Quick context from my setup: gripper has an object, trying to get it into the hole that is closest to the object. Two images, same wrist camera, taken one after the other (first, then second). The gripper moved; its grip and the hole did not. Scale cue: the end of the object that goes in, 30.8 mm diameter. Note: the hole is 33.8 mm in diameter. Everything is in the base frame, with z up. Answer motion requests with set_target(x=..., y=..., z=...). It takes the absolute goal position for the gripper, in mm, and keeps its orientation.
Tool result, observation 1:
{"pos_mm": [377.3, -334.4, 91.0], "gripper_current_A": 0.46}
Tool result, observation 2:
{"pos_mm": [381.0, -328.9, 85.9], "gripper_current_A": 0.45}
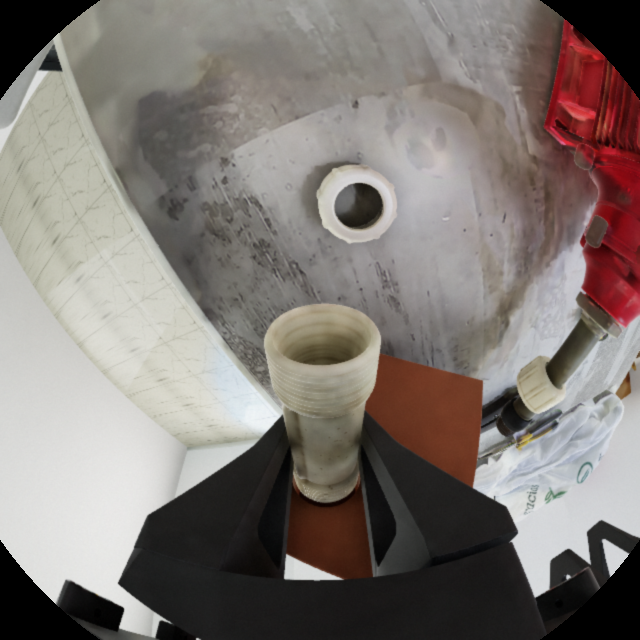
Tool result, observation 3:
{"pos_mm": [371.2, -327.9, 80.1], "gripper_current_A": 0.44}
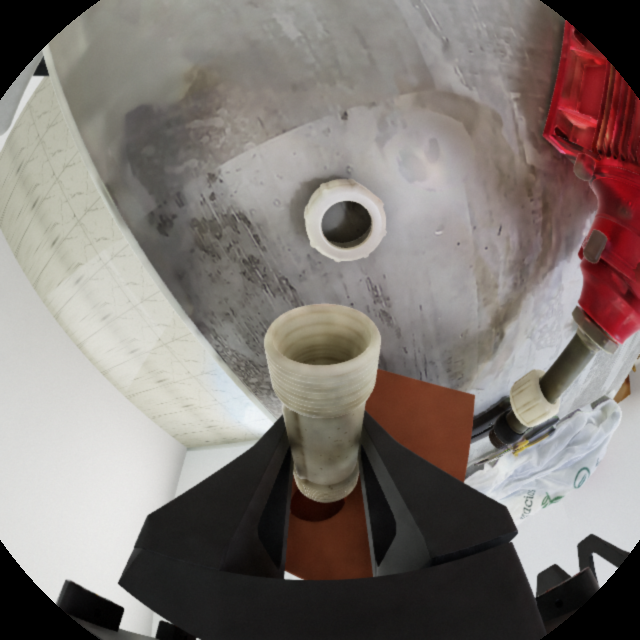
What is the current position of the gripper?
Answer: [371.2, -327.9, 80.1]
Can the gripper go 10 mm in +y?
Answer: set_target(x=371.2, y=-317.9, z=80.1)
